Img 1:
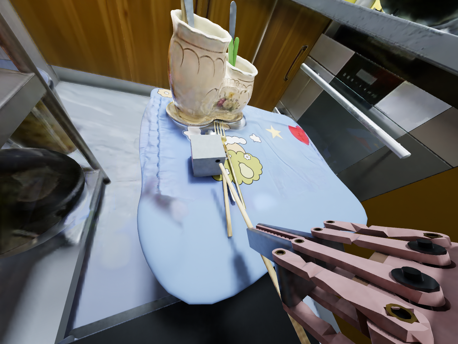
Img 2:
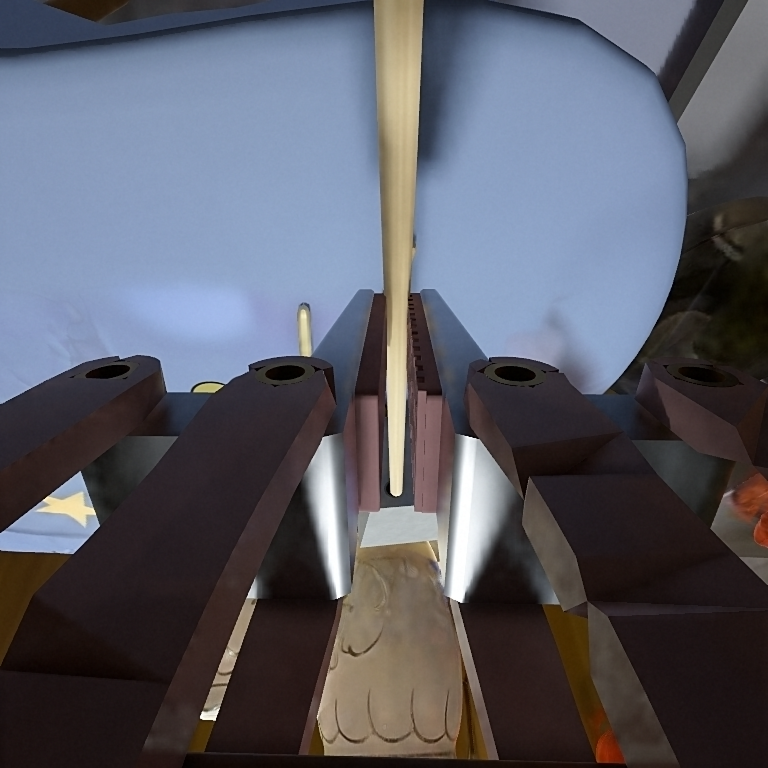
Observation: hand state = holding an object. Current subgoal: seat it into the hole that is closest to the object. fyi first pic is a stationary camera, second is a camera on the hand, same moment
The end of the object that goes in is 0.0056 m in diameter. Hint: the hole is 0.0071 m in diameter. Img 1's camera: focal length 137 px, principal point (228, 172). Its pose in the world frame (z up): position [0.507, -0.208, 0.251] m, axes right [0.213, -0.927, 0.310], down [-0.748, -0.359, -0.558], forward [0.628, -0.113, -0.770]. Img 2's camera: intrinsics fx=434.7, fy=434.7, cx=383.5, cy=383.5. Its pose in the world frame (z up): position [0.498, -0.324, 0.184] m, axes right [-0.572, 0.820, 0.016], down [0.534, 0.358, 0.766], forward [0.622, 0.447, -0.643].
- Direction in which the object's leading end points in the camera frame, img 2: [0.02, 0.60, 0.80]
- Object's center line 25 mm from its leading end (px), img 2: (396, 466)
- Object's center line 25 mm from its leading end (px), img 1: (226, 177)
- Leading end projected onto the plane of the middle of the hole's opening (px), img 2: (392, 501)
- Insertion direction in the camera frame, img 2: [-0.14, 0.64, 0.76]
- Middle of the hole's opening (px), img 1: (217, 161)
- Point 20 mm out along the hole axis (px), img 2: (400, 468)
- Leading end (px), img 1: (220, 163)
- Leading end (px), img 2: (396, 491)
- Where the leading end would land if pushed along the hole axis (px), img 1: (219, 158)

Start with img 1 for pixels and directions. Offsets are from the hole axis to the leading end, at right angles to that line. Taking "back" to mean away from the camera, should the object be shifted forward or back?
back

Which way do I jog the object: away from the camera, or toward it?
away
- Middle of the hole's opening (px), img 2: (393, 489)

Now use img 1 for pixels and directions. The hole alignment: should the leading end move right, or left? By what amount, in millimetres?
3 mm left

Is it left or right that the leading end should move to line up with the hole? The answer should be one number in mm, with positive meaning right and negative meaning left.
-3
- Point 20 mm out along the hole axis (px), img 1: (220, 171)

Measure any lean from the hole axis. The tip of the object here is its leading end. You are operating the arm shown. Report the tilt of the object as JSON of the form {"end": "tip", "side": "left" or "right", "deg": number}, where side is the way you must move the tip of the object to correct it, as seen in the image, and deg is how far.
{"end": "tip", "side": "right", "deg": 10}

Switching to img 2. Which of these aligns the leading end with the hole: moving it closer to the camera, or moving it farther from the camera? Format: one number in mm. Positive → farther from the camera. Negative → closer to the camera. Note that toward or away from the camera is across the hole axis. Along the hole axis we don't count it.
6

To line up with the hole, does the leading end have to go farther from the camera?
Yes
